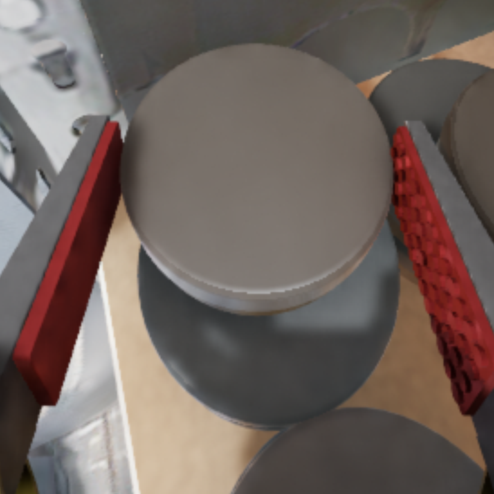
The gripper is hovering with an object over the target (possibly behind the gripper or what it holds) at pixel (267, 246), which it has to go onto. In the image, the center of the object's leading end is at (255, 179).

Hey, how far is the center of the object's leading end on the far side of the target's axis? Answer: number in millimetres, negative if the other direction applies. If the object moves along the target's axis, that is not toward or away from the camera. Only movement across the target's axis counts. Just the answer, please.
+19.7
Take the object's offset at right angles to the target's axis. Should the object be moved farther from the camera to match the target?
No
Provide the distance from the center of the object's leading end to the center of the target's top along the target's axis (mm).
2.2 mm
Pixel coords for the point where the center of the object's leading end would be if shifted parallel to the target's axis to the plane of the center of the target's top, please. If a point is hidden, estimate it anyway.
(255, 182)
